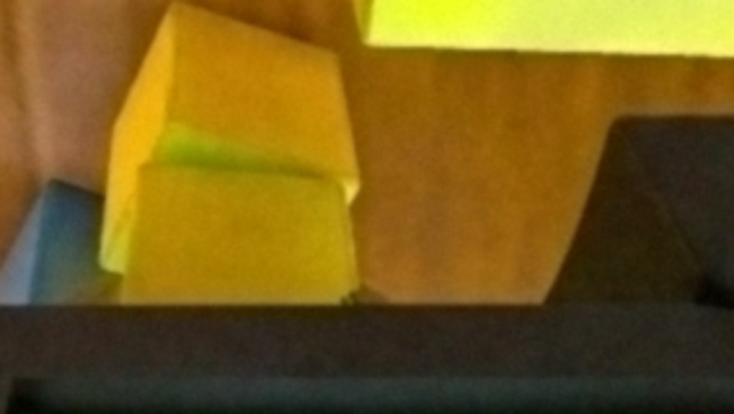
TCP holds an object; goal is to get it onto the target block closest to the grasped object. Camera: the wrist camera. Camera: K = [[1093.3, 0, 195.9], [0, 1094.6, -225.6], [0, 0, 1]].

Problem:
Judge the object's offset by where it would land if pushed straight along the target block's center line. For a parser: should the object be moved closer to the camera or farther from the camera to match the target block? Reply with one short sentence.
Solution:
It should be moved closer to the camera.

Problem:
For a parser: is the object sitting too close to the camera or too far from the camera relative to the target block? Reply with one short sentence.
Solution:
It is too far from the camera.

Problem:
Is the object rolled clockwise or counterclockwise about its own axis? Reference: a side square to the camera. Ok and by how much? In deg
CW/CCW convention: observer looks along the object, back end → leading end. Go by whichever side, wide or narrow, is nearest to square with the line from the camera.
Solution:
7.9 deg clockwise

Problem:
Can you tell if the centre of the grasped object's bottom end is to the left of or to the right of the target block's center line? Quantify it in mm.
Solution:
0 mm

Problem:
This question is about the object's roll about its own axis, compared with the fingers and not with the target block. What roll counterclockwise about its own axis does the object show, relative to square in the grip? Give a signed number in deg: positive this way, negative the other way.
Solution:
-7.6

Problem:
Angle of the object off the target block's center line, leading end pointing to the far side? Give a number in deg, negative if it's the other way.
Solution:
-0.8

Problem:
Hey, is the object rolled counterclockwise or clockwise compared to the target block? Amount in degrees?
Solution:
14.8 deg counterclockwise

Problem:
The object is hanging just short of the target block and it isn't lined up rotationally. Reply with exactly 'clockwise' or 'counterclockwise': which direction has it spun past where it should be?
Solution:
counterclockwise

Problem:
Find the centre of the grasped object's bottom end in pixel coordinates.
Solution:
x=229, y=247

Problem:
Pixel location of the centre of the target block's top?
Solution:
x=227, y=228

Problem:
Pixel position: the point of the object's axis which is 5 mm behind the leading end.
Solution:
x=229, y=277

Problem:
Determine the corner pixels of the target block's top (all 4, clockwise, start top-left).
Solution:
x=166, y=122, x=365, y=184, x=282, y=324, x=95, y=270

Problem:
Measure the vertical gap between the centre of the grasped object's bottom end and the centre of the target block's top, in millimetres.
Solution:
1

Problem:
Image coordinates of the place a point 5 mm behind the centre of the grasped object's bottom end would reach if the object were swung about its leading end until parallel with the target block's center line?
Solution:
x=229, y=276

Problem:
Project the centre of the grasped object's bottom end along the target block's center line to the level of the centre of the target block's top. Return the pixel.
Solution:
x=228, y=241
